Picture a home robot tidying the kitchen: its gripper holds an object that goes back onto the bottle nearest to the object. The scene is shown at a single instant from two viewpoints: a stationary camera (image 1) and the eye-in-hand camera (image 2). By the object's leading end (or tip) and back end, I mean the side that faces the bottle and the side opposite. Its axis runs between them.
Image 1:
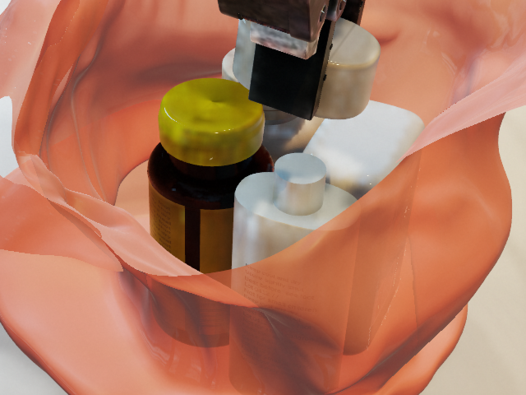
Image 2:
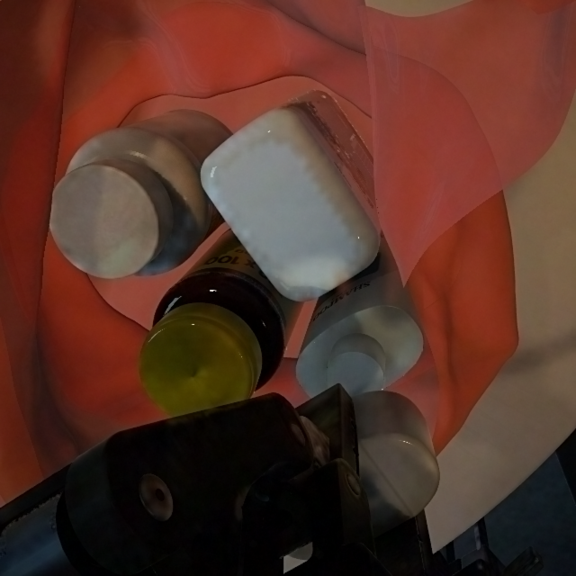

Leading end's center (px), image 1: (300, 83)
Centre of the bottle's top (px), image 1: (300, 168)
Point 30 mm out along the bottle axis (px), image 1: (306, 94)
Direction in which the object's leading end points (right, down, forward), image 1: [-0.13, 0.72, 0.69]
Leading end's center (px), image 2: (345, 452)
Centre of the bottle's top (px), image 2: (354, 378)
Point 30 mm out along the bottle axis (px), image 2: (345, 430)
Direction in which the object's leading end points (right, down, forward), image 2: [0.05, -0.33, 0.94]
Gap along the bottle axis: 35 mm
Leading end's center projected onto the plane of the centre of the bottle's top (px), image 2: (356, 387)
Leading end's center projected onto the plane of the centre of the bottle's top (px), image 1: (293, 171)
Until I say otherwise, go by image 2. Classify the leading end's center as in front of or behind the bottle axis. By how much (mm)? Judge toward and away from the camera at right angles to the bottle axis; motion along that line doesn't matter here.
Behind, 3 mm
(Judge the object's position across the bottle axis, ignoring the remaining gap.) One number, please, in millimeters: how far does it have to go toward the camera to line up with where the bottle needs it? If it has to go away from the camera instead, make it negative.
+3 mm
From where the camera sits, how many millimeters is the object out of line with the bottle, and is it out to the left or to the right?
1 mm, to the right
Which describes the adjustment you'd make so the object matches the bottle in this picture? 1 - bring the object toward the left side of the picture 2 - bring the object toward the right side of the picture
1
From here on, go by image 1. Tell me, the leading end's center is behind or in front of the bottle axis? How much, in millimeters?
In front, 2 mm
